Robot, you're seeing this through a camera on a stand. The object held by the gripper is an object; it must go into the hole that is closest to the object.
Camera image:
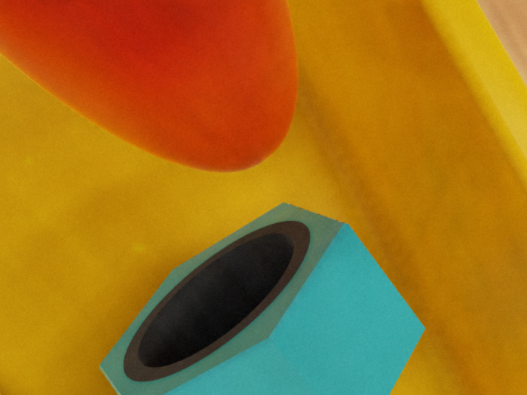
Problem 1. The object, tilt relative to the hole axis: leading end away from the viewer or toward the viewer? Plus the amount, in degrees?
Away, 3°
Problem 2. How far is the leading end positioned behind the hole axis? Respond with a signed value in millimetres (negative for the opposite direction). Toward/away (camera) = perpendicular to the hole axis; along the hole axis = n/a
8
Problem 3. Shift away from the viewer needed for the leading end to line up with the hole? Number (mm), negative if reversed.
-8
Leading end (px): [264, 156]
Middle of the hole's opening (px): [213, 298]
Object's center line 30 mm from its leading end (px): [173, 29]
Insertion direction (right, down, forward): [0.61, 0.72, 0.33]
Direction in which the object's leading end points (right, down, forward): [0.59, 0.71, 0.39]
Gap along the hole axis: 13 mm
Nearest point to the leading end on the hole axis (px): [171, 247]
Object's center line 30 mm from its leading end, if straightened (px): [169, 29]
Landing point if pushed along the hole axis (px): [303, 208]
